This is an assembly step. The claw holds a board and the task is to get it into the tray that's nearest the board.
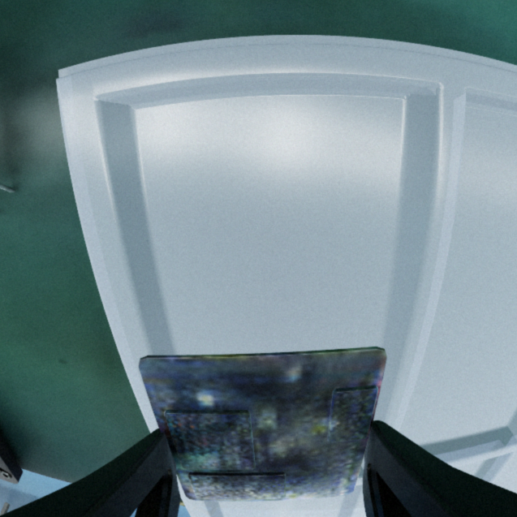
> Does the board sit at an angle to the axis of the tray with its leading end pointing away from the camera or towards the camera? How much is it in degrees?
Away, 3 deg

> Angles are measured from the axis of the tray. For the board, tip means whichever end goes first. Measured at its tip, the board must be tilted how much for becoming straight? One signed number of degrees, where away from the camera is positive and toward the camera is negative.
-3°

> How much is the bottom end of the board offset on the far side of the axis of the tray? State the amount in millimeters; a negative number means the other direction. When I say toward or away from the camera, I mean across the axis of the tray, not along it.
4

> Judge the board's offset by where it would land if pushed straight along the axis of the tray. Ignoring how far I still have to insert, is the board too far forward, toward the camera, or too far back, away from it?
It's too far back.

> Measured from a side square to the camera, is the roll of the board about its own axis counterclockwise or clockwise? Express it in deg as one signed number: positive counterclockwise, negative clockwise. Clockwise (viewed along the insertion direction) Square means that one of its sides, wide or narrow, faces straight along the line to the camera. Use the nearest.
1

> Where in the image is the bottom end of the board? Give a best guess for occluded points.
[266, 443]

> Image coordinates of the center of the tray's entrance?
[280, 362]

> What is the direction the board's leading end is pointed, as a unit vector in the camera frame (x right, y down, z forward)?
[0.00, -0.45, 0.89]
